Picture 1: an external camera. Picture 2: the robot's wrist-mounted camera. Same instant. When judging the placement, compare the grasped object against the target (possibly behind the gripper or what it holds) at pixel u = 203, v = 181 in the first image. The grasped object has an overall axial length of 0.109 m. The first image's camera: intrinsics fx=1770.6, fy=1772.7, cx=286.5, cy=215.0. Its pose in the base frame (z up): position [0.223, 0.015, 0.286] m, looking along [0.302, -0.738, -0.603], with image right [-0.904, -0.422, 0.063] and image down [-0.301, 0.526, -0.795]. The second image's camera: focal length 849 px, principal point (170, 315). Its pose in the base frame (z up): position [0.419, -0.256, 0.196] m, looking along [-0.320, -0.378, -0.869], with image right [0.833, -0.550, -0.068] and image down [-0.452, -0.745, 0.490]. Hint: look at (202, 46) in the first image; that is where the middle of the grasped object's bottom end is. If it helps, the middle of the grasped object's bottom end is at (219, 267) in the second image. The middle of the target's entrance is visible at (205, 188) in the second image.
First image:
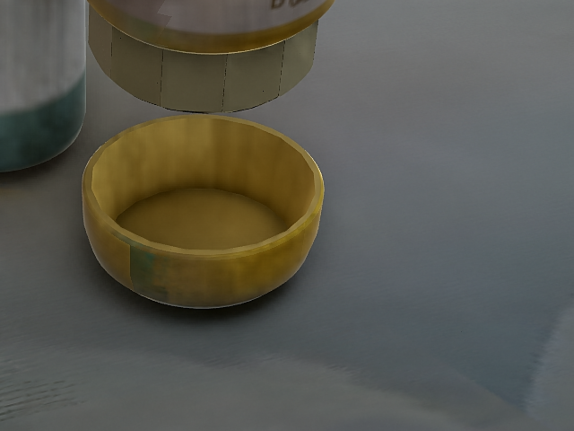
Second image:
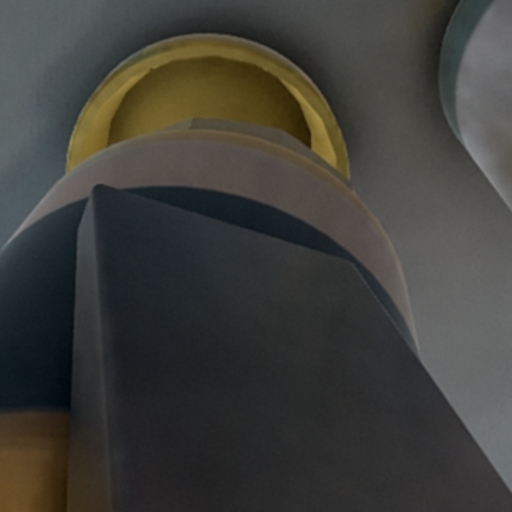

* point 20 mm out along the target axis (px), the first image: (206, 114)
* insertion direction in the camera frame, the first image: [-0.06, 0.80, 0.60]
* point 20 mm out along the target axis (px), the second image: (202, 225)
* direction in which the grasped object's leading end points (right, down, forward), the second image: [0.16, -0.47, 0.87]
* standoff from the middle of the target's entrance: 37.7 mm
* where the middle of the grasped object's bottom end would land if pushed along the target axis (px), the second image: (222, 190)
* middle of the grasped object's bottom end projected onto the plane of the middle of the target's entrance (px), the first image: (197, 173)
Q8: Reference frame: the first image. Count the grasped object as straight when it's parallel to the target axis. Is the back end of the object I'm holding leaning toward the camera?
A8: Yes.
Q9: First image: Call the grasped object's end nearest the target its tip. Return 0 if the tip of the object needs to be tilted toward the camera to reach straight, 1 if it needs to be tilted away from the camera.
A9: 0
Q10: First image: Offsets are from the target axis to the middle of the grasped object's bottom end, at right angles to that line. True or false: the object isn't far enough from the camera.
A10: False
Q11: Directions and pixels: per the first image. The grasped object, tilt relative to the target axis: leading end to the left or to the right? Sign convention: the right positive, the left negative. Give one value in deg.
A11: -2
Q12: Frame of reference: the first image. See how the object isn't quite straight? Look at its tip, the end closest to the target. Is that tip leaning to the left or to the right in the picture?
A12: Left
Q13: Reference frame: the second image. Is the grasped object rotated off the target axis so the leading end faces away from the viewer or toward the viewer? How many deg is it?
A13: away, 1°
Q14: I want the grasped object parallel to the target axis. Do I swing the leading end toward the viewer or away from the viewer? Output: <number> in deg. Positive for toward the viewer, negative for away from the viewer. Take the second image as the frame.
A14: 1
